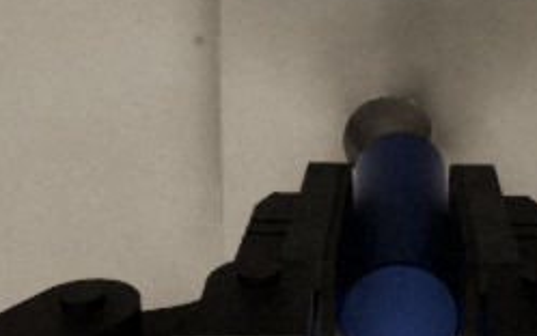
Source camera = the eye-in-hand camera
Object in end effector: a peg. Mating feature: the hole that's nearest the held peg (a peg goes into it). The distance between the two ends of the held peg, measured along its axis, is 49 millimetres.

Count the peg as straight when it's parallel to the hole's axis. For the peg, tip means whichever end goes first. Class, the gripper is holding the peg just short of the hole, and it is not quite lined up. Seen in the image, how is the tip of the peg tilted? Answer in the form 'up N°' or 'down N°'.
up 7°

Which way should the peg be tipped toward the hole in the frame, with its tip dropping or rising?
dropping

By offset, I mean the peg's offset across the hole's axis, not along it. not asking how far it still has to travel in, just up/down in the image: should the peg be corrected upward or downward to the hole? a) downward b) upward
b

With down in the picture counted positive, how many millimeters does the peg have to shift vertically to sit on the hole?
-4.0 mm

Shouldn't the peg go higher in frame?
Yes

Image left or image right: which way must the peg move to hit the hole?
Image left

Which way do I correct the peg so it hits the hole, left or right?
left
